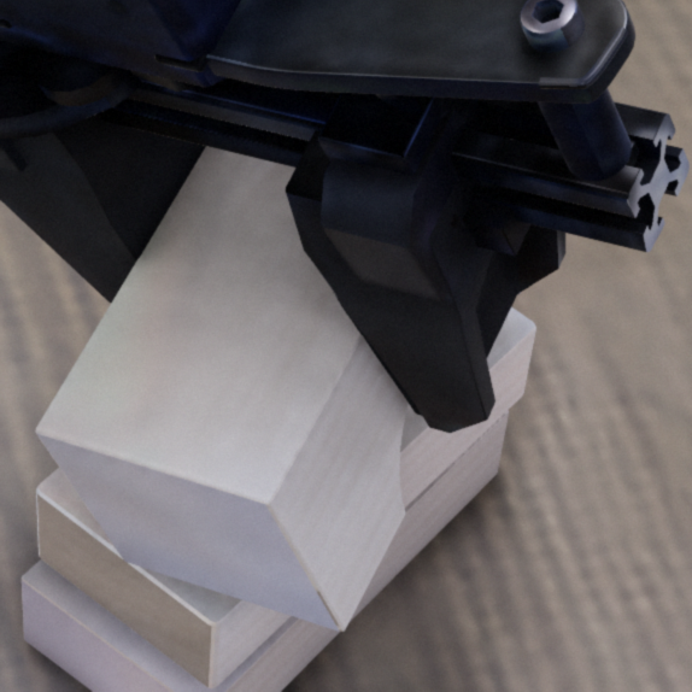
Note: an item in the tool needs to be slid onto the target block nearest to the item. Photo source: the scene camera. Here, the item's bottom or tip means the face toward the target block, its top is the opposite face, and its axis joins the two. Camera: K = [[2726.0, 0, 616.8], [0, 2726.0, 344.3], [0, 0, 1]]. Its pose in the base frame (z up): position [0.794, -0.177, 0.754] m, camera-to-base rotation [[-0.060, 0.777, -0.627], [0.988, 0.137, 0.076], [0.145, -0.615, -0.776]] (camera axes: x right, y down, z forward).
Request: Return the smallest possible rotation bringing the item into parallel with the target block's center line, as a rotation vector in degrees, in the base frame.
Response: [-19, -6, 0]
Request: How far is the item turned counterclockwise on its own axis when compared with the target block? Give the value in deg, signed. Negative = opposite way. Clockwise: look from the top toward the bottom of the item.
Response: 13
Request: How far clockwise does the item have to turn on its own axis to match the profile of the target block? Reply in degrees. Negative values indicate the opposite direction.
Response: 13
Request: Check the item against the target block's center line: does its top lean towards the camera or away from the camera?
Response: towards
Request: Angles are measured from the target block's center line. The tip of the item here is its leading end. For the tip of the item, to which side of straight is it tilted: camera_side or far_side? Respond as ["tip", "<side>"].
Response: ["tip", "far_side"]
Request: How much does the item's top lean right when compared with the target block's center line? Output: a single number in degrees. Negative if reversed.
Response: -19
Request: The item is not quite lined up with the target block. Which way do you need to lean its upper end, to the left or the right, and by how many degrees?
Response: To the right, 19°
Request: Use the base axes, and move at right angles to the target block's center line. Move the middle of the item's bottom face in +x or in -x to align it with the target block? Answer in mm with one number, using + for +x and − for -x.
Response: -4.2
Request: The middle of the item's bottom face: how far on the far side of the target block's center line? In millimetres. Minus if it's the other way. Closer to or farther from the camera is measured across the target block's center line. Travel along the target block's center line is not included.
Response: -4.5
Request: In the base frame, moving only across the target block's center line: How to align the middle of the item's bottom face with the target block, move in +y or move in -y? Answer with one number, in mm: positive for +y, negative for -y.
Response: -6.6
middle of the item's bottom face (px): (352, 376)
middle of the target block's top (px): (296, 401)
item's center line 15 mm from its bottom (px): (317, 305)
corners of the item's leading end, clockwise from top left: (360, 146), (571, 198), (344, 634), (123, 562)
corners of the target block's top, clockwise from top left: (28, 485), (366, 201), (543, 323), (216, 628)
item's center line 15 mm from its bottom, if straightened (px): (362, 296)
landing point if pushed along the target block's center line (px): (346, 436)
